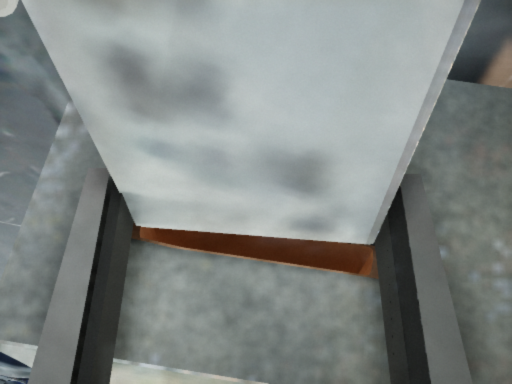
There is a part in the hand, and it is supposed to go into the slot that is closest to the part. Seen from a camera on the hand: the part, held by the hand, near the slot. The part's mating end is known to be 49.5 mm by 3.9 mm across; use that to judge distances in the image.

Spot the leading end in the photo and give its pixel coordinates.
[254, 230]
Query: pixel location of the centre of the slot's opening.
[255, 243]
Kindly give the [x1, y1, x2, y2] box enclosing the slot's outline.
[140, 211, 373, 274]
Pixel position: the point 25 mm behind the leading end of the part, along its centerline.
[250, 168]
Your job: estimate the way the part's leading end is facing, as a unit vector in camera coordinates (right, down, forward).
[0.02, 0.47, 0.88]
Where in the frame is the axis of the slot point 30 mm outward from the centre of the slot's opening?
[261, 180]
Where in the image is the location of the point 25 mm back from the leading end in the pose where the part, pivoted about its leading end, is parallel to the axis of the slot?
[259, 170]
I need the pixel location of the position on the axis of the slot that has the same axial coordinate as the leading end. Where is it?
[257, 223]
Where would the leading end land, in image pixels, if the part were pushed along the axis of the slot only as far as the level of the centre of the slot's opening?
[253, 250]
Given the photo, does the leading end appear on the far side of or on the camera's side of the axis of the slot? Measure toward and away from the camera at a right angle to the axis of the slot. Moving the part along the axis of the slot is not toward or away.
camera's side
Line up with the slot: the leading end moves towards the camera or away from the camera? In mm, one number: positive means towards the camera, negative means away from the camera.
-2
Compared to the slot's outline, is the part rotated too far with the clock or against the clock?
against
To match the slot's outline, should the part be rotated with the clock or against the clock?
with
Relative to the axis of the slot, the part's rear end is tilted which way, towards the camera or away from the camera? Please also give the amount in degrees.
1° away
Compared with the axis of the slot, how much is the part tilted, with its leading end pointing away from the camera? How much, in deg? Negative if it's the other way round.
-1
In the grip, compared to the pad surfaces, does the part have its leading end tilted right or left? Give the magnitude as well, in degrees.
2° right
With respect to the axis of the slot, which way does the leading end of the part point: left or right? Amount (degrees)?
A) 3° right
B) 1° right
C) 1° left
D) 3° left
A
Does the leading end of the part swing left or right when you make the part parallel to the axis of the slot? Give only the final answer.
left
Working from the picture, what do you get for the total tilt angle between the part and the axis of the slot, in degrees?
3
